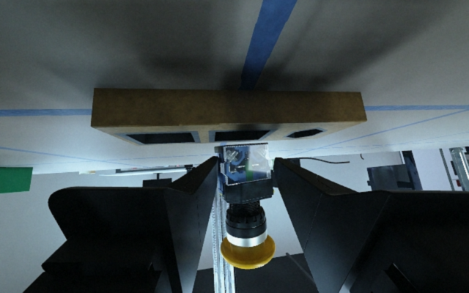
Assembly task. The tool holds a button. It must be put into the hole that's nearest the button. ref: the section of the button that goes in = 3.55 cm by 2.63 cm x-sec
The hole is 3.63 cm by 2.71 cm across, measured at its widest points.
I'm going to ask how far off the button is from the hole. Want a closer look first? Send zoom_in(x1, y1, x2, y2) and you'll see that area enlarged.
zoom_in(100, 53, 340, 293)
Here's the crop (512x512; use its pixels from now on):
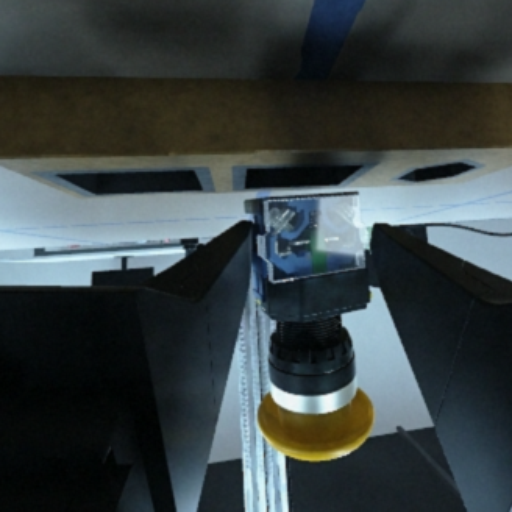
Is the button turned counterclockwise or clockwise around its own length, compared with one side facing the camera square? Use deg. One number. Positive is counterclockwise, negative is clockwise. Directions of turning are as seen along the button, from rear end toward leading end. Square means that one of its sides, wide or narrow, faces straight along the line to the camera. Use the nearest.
-23
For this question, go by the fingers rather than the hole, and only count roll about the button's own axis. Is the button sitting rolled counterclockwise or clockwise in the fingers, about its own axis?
clockwise
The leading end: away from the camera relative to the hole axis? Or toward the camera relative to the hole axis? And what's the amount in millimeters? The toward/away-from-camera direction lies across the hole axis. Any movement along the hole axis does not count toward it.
Unclear from this view: somewhere between 5.0 mm toward and 5.0 mm away. I'd look again from closer, or from another side.
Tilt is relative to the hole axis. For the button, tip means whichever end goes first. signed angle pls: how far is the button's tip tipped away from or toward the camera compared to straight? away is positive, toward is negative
-10°
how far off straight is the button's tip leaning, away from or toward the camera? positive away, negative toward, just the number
-10°
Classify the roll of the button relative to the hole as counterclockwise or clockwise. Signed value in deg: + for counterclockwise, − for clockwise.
-11
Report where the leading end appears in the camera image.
(298, 195)
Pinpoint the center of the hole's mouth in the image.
(299, 178)
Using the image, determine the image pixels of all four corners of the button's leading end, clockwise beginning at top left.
(241, 200), (262, 197), (362, 190), (324, 194)
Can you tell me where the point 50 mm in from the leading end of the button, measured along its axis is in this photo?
(309, 343)
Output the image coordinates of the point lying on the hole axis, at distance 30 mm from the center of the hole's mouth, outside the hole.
(306, 267)
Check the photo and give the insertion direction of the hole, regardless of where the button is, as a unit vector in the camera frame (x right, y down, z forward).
[-0.07, -0.98, 0.18]
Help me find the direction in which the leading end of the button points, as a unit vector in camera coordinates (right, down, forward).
[-0.07, -1.00, 0.01]
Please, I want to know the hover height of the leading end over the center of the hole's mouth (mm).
6.1 mm
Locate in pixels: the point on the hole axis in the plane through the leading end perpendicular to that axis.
(300, 195)
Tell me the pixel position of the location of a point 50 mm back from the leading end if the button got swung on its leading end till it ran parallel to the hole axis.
(311, 353)
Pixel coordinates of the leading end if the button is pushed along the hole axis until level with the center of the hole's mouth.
(297, 178)
